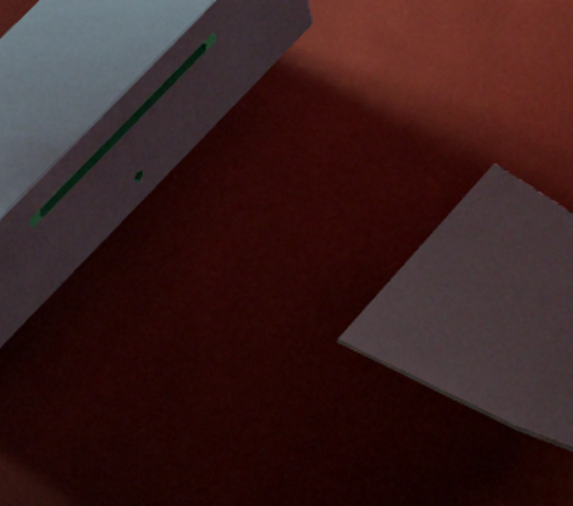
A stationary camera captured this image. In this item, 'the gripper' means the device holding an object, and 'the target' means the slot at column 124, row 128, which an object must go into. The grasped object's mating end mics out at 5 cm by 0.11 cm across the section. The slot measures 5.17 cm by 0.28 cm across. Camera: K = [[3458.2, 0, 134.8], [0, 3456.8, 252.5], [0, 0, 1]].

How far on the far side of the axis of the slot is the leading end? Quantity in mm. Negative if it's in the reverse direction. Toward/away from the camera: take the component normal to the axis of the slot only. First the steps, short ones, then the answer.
Leading end at (417, 251), slot at (124, 128)
Gap along the axis ≈ 67.2 mm
Pushed straight in, it lands at (157, 103)
Its miss has a component of 16.4 px farther from the camera
Scale that way ≈ 2.58 px/mm
Offset = 16.4 / 2.58 = 6.4 mm
=> +6.4

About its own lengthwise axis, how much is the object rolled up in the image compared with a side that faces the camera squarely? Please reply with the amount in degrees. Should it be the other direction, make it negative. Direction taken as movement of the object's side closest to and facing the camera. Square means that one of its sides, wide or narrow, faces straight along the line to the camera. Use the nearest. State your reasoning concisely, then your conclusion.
Across its leading end, its midline runs from (336, 342) to (495, 163)
Square to the camera, that would run from (353, 364) to (481, 138)
So it's rolled about 26° up in the image
=> +26

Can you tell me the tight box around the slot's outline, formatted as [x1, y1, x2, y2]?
[39, 44, 206, 215]

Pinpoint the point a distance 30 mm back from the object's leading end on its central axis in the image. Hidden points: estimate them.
(542, 322)

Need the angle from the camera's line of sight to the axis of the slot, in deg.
59°

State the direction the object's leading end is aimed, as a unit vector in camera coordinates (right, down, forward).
[-0.75, -0.44, 0.50]

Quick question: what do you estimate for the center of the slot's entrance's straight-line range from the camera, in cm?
69.4 cm

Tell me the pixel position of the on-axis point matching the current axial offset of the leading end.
(384, 279)
